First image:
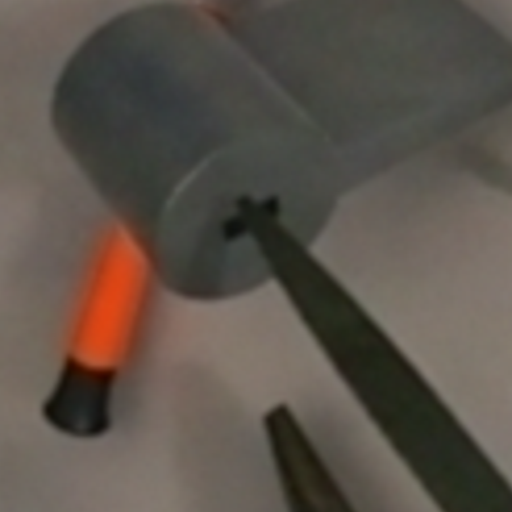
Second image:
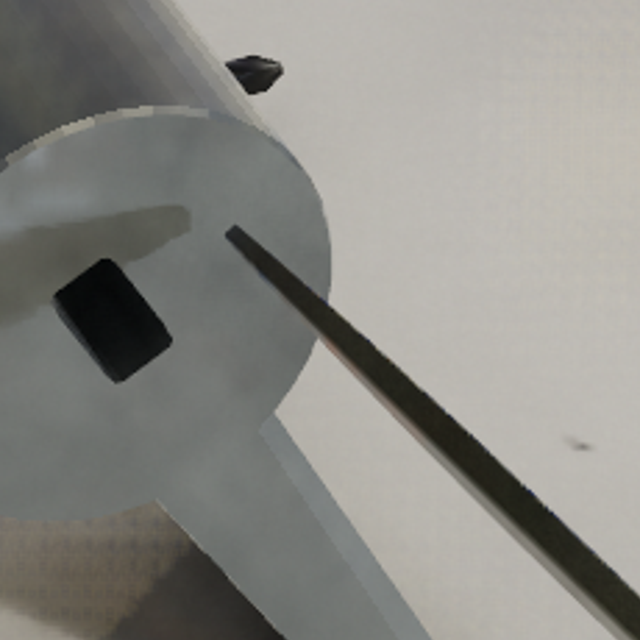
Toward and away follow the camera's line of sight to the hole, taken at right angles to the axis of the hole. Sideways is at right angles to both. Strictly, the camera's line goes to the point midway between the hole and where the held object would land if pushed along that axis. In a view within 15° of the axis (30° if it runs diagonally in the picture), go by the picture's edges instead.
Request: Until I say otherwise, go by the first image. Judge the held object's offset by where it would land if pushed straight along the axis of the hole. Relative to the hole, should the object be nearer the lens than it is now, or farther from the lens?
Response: Farther

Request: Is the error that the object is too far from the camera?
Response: No

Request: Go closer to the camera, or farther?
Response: Farther.

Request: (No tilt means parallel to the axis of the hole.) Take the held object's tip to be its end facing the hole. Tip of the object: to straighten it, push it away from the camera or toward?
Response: Toward

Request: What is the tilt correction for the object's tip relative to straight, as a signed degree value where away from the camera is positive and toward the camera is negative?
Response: -7°

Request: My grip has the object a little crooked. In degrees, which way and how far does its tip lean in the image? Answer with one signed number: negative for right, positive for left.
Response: -2°
